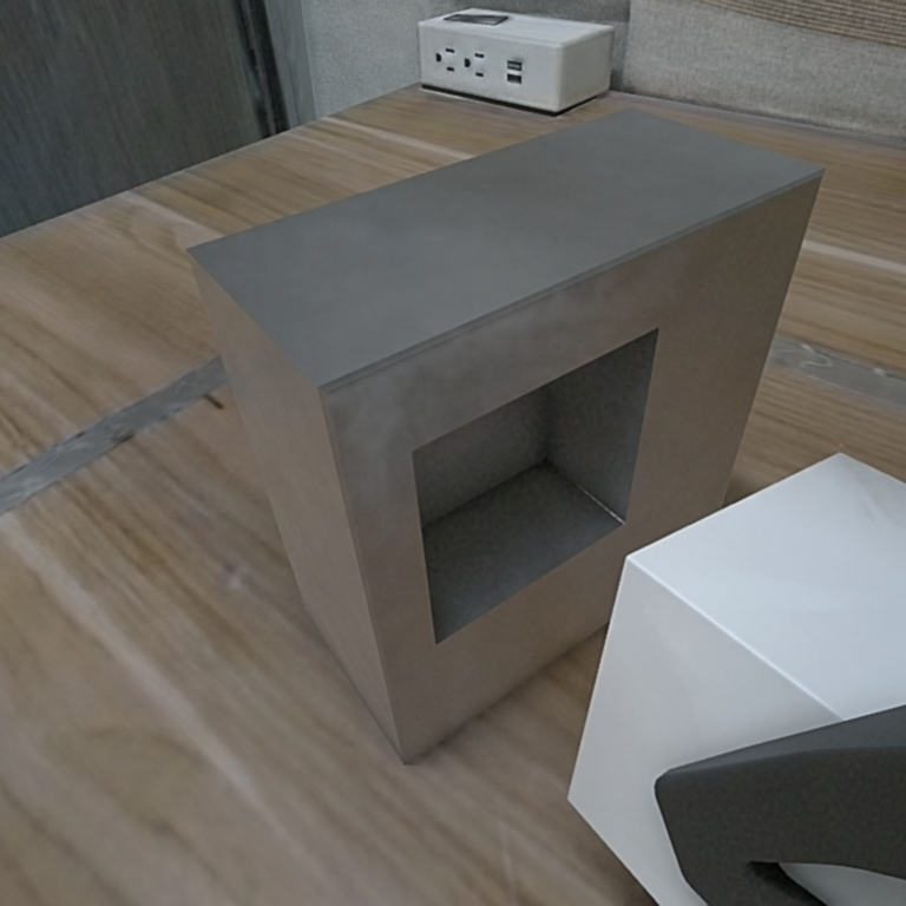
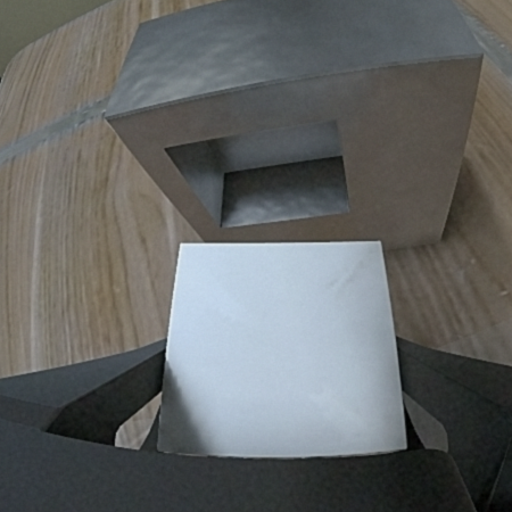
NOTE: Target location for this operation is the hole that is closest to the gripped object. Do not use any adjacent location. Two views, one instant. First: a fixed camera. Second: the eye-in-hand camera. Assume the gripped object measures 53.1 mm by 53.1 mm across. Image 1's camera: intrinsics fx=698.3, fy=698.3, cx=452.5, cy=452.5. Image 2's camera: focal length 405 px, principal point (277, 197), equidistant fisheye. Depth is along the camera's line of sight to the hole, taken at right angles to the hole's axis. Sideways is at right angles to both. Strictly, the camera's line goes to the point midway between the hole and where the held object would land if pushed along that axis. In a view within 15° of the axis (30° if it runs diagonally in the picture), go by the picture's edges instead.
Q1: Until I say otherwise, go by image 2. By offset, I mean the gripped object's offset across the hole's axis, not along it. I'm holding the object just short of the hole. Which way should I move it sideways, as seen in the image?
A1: Left.

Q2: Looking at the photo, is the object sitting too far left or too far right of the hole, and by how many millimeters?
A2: Too far right, 4.2 mm

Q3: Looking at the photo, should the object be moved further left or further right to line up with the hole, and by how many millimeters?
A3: Further left, 4.2 mm

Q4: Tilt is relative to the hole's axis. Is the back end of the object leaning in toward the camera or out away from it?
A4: toward

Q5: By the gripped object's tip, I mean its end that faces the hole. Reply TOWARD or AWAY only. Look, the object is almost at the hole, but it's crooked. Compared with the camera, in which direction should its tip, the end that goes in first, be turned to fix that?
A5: TOWARD

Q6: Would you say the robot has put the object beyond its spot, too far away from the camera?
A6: Yes

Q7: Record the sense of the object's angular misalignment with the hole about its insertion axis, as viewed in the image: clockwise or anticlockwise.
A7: clockwise

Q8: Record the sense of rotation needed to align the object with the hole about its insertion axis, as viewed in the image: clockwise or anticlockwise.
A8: anticlockwise
